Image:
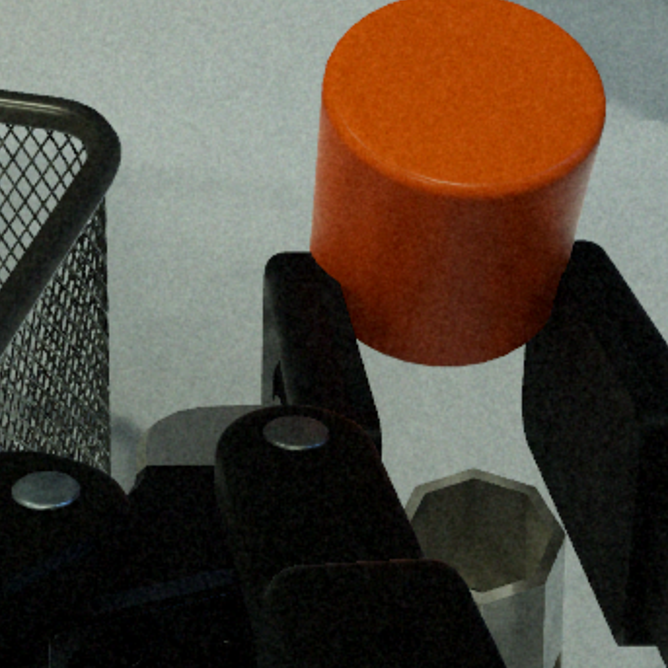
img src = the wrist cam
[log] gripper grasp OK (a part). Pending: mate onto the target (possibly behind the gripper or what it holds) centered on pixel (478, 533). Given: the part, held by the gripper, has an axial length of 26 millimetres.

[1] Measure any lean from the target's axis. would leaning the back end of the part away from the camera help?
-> yes
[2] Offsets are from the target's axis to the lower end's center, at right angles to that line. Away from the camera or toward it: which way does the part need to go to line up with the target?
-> away
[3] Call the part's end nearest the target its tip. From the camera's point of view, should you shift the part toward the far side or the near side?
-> The far side
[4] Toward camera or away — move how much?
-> 1.9 mm away from the camera.
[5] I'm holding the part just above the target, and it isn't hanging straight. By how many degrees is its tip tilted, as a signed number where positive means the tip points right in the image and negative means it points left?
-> -7°
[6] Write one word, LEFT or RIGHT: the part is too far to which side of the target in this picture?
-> LEFT
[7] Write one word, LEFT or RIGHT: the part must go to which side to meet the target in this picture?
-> RIGHT
